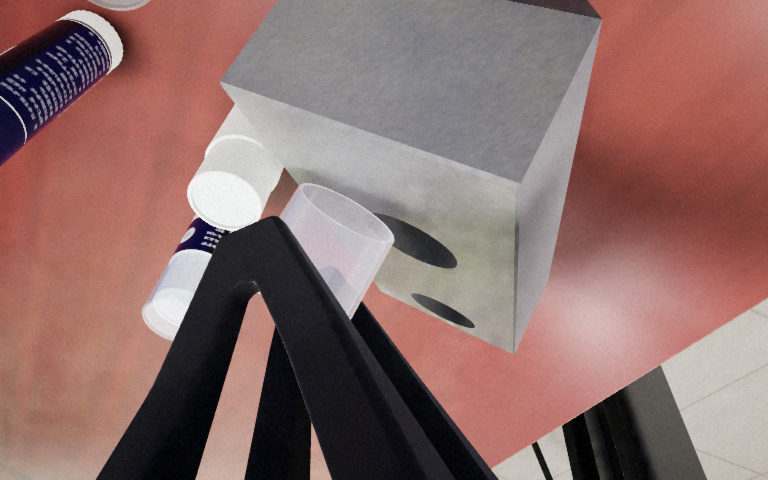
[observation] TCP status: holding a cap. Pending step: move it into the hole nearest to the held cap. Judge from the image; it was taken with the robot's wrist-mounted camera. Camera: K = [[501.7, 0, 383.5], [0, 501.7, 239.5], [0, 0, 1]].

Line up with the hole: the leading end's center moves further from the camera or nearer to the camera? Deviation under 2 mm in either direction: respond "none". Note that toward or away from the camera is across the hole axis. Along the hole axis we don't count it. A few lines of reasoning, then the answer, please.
Leading end at (346, 214), hole at (410, 241)
Gap along the axis ≈ 4.3 mm
Pushed straight in, it lands at (355, 198)
Its miss has a component of 10.4 px nearer to the camera
Scale that way ≈ 1.16 px/mm
Offset = 10.4 / 1.16 = 9.0 mm
So: further
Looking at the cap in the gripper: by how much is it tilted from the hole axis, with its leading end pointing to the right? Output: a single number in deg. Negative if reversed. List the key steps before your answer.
Leading end at (346, 214)
10 mm back along its center line: (324, 251)
If it were straight, that would be at (324, 251)
The difference has a component of 0.0 px to the left
At about 4.46 px/mm, that's 0.0 / 4.46 = 0.0 mm
Its back end leans asin(0.0 / 10) = 0° that way
So: 0
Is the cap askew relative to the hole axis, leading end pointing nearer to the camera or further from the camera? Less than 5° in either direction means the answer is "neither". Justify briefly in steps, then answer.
If it were straight, the cap would be seen about 75° from end-on
It's seen about 76° from end-on
Its back end leans 76 - 75 = 1° further from the camera, so its leading end points nearer to the camera
So: neither
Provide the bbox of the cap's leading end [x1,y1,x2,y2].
[298, 182, 395, 243]
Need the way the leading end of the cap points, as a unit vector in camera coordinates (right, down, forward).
[0.47, -0.85, 0.24]
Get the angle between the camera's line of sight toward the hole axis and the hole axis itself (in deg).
74°
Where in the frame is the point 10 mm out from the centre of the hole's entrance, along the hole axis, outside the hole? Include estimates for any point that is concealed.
(391, 276)
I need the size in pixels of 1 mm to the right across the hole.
4.0
